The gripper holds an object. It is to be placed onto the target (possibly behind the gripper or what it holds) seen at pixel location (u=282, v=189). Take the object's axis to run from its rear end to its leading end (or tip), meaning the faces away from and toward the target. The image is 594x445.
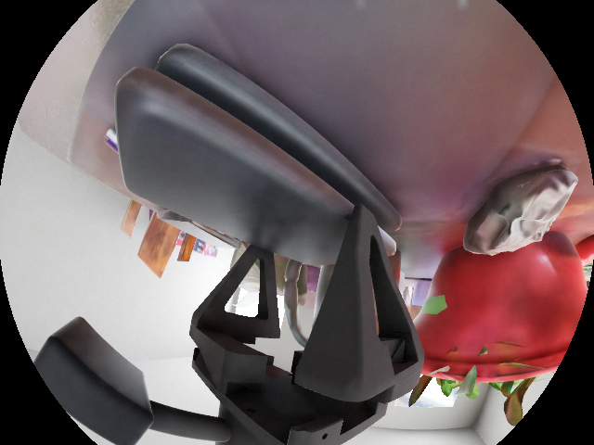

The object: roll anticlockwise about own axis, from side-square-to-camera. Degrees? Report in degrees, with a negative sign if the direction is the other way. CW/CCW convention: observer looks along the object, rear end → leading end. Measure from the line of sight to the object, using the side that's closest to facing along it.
-30

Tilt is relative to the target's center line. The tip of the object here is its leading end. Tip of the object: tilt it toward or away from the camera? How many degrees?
Toward, 7°

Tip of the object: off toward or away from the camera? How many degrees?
Away, 7°

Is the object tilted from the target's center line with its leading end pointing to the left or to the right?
left

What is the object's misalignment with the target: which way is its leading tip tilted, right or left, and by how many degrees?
Left, 2 degrees
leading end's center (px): (265,206)
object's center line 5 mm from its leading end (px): (263,214)
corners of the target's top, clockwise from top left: (160,47), (404,231), (322,238), (140,150)
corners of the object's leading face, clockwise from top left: (138,58), (398,241), (311,256), (124,172)
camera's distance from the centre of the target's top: 11.7 cm
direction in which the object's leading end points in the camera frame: [0.13, -0.90, 0.42]
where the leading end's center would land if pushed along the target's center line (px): (270,186)
